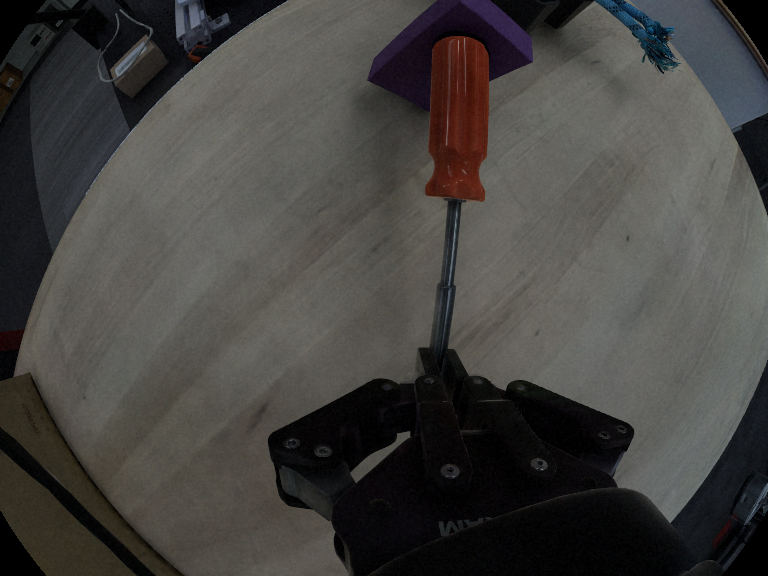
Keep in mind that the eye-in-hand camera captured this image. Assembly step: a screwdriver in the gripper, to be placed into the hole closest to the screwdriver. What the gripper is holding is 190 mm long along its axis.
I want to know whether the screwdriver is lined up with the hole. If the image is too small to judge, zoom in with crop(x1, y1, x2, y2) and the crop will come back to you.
crop(310, 0, 580, 270)
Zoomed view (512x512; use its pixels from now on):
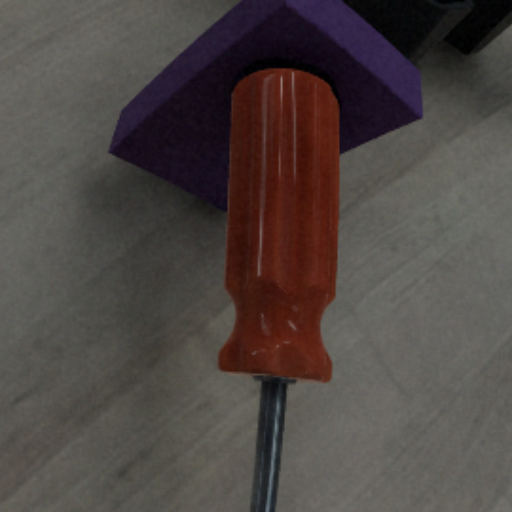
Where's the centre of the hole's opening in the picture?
(286, 96)
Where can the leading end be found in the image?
(285, 87)
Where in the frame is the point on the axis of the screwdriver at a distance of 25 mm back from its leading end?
(284, 162)
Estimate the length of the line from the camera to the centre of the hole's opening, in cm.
18.7 cm
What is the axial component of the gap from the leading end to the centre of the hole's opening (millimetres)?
4.2
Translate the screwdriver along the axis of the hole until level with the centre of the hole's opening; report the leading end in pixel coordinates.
(286, 78)
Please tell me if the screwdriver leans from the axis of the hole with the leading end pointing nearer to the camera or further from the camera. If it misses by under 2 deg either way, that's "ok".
Nearer
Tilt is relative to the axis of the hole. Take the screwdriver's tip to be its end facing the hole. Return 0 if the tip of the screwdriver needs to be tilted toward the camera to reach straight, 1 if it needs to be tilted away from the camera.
1
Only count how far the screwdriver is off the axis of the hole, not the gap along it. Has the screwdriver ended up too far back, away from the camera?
No
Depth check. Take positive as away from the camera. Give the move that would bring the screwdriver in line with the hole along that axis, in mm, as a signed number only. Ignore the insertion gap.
+7.8
